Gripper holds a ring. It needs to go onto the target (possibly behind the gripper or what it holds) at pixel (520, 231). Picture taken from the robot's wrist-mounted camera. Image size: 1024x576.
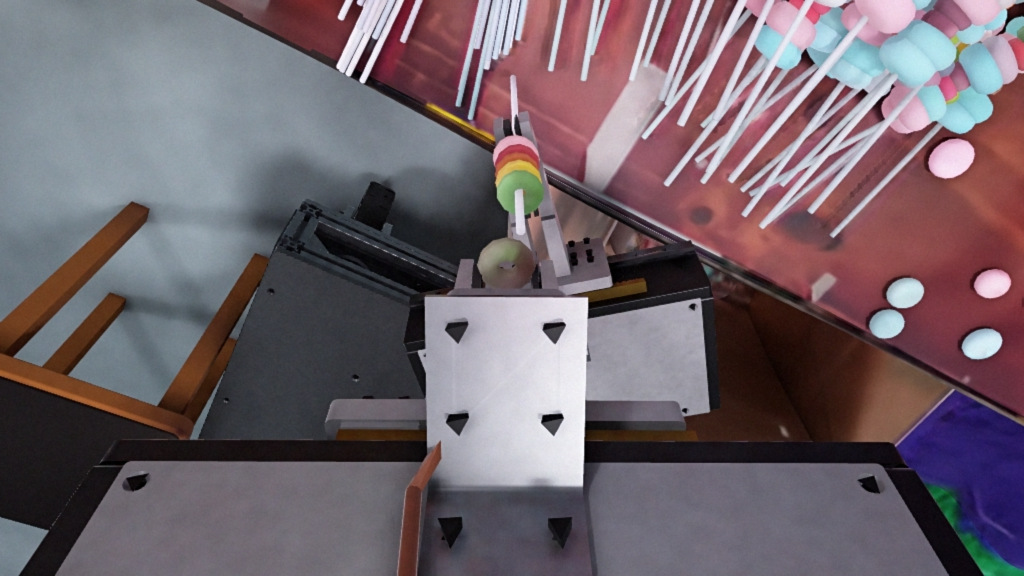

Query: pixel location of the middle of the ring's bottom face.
(506, 258)

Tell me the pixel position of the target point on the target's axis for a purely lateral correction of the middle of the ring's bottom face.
(521, 257)

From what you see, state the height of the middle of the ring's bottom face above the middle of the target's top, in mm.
17

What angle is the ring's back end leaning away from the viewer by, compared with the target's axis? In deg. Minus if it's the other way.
0.4

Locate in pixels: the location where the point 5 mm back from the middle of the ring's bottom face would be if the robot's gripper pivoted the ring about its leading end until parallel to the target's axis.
(506, 267)

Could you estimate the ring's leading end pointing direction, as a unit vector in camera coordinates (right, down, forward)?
[0.00, -0.56, 0.83]

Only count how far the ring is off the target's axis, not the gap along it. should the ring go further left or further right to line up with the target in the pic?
further right

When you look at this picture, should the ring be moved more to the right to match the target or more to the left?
right

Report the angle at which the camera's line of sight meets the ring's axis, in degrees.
31.8

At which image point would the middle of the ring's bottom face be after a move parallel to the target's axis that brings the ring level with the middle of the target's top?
(507, 232)
